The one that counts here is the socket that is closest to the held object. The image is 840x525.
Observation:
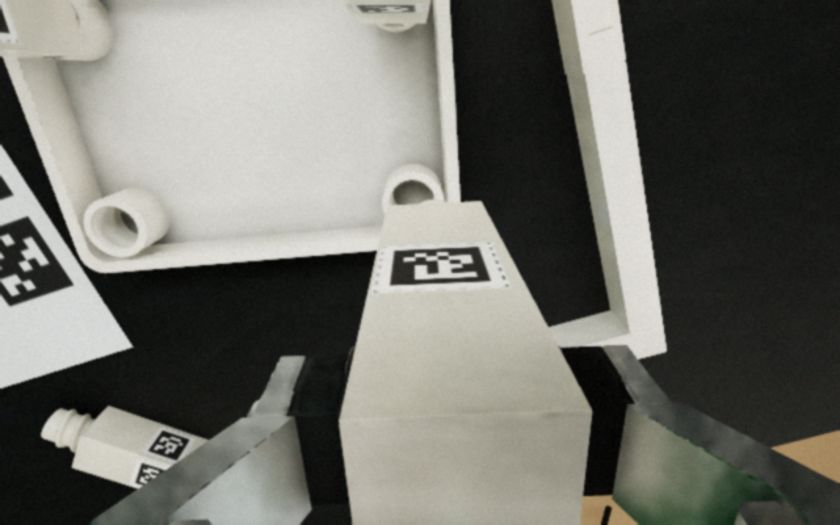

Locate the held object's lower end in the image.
[433, 224]
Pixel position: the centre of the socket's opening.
[412, 202]
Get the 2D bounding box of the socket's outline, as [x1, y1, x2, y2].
[389, 180, 435, 224]
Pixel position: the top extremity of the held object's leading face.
[433, 198]
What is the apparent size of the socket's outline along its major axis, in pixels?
46 px
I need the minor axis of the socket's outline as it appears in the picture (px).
45 px
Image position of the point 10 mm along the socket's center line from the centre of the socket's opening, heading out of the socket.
[412, 207]
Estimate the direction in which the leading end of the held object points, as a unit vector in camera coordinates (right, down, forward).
[-0.01, -0.37, 0.93]
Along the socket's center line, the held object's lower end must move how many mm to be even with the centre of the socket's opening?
Can't tell exactly from nearly end-on: roughly 59 to 85 mm. A side view would help.
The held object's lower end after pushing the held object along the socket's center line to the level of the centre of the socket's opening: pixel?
[428, 185]
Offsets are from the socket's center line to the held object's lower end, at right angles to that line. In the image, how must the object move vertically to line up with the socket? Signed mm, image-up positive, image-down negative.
-9 mm
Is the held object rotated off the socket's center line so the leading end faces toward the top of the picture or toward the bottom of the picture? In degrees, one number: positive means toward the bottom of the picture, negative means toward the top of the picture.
0
